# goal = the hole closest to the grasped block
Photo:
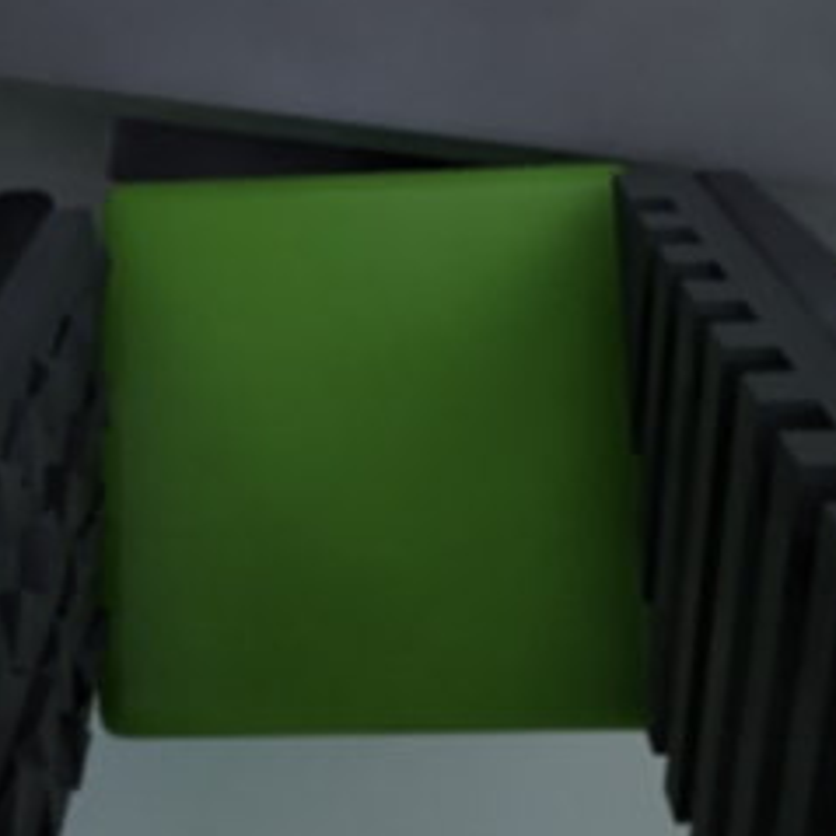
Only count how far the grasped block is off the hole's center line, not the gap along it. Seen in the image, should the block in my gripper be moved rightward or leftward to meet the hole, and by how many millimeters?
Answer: Leftward, 2.1 mm
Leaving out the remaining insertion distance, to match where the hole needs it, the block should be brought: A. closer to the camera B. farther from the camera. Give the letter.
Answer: B
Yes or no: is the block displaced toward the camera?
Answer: Yes
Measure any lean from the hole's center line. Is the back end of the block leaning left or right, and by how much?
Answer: Right, 7°
